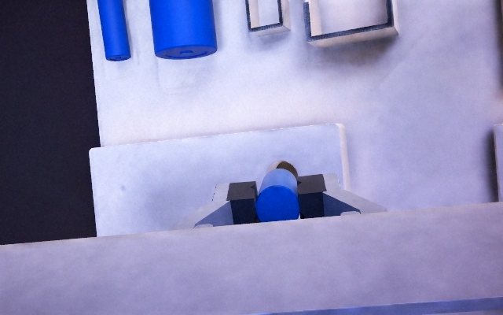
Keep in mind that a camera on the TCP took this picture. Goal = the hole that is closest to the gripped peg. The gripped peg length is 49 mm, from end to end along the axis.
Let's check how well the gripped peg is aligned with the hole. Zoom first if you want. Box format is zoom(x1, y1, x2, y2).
zoom(180, 70, 360, 250)
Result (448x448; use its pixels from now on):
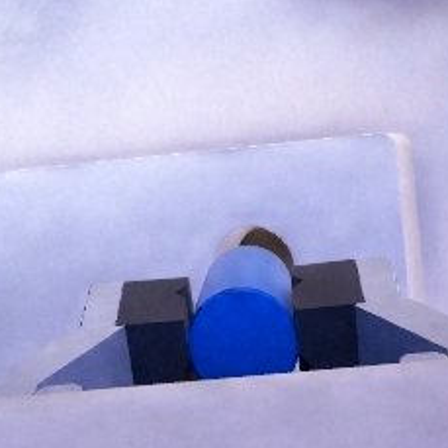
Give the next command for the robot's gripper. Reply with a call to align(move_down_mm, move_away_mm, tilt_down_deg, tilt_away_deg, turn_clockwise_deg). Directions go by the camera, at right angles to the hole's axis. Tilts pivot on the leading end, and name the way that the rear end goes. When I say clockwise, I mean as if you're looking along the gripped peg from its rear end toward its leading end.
align(-3.2, 7.2, -8, 17, 0)
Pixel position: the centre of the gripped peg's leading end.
(248, 288)
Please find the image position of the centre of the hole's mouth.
(252, 269)
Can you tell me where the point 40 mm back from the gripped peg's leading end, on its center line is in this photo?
(243, 331)
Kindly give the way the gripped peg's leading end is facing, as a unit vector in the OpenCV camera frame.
[0.07, -0.10, 0.99]
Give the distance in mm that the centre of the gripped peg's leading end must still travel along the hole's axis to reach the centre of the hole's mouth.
24.6 mm
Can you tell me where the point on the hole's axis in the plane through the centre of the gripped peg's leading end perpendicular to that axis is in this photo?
(207, 282)
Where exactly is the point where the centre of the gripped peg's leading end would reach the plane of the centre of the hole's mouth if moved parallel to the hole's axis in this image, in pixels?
(290, 275)
